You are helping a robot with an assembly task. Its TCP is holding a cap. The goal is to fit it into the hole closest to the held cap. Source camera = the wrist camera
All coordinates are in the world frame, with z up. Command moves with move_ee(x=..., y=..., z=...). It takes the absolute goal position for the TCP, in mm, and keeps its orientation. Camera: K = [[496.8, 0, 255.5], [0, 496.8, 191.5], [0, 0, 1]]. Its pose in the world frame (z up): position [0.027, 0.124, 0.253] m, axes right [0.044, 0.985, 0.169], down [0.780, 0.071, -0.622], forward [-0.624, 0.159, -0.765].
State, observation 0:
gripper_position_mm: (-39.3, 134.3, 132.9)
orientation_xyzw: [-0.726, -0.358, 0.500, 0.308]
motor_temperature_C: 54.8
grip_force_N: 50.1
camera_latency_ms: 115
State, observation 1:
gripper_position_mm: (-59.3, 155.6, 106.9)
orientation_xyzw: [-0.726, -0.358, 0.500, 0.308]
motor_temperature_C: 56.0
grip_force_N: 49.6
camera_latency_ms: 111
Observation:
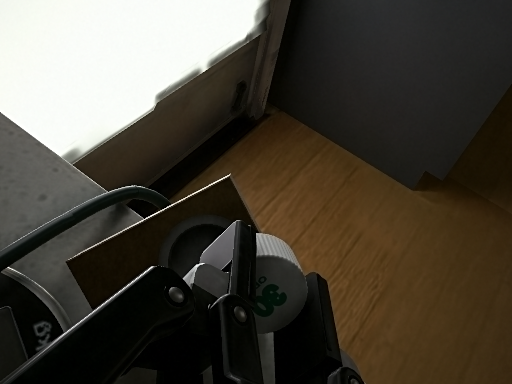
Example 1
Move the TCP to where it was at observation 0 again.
move_ee(x=-39.3, y=134.3, z=132.9)
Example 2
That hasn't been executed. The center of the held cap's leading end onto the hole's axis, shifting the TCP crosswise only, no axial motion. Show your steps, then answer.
Now at (-59.3, 155.6, 106.9)
Move by (2.3, -18.6, -5.6)
x: -59.3 + 2.3 = -57.0
y: 155.6 - 18.6 = 137.0
z: 106.9 - 5.6 = 101.3
Answer: move_ee(x=-57.0, y=137.0, z=101.3)
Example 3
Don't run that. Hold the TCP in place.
move_ee(x=-59.3, y=155.6, z=106.9)
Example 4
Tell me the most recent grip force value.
49.6 N
